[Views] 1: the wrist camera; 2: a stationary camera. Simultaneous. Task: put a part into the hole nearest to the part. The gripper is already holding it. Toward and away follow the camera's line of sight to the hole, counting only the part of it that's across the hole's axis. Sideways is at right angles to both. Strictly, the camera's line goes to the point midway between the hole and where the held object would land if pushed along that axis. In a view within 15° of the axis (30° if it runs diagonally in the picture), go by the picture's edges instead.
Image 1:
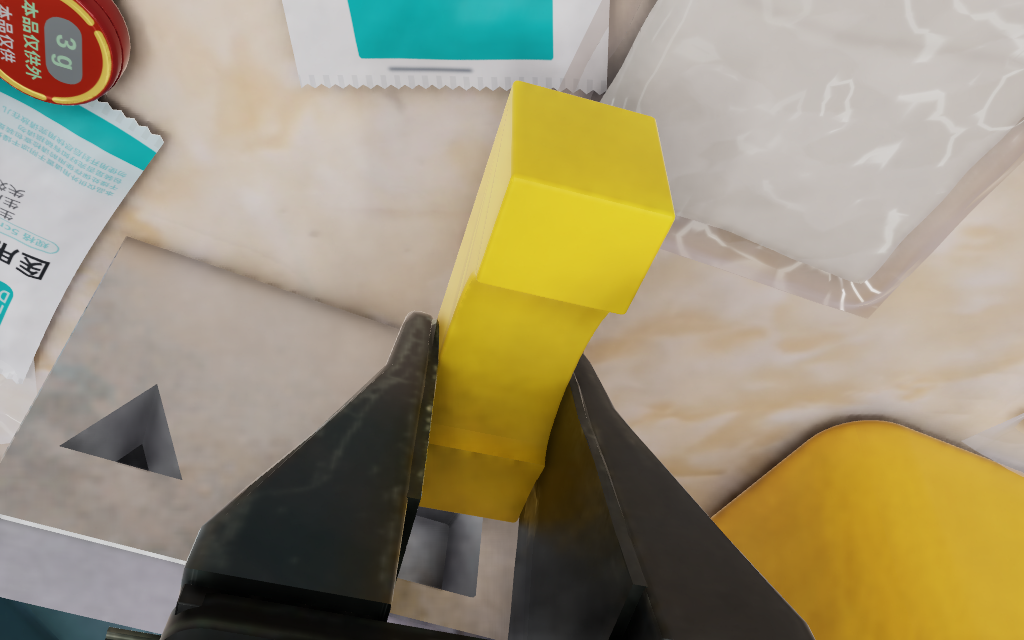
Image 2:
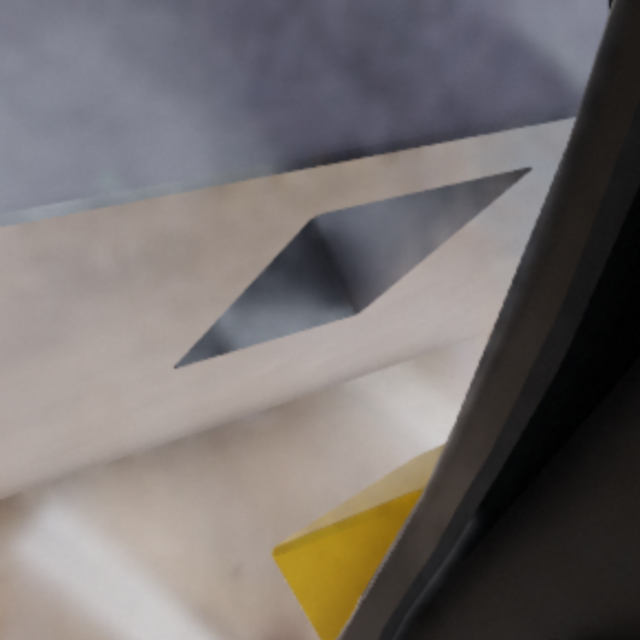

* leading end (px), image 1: [461, 459]
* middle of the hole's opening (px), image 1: [424, 518]
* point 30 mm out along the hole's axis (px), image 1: [478, 443]
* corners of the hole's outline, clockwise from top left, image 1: [376, 443], [486, 477], [475, 598], [351, 565]
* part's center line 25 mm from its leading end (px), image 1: [494, 377]
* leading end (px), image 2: [415, 470]
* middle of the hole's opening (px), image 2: [340, 275]
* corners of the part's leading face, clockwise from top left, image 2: [265, 551], [413, 456], [587, 377], [418, 490]
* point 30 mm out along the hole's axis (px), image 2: [478, 555]
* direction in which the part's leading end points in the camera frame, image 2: [-0.50, -0.86, 0.03]
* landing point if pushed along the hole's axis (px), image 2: [326, 287]
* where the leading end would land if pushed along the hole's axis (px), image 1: [426, 508]
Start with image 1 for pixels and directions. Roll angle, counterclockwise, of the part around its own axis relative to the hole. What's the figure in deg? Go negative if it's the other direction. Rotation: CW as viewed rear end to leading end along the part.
+2
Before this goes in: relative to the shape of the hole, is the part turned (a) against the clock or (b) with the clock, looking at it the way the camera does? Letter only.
a
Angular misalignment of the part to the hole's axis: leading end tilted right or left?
right
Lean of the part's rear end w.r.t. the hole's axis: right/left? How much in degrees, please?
8° left
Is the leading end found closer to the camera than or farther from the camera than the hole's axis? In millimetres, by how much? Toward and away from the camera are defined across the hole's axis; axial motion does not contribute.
2 mm farther
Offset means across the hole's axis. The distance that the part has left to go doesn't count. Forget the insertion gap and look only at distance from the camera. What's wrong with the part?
Too far from the camera.
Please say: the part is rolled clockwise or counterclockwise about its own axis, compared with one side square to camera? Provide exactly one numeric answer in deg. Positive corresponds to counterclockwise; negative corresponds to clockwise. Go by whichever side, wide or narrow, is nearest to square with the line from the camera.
+15
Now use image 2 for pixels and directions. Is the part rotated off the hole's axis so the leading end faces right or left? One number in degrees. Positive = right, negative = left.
-4
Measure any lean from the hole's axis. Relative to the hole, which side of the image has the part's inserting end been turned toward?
Left
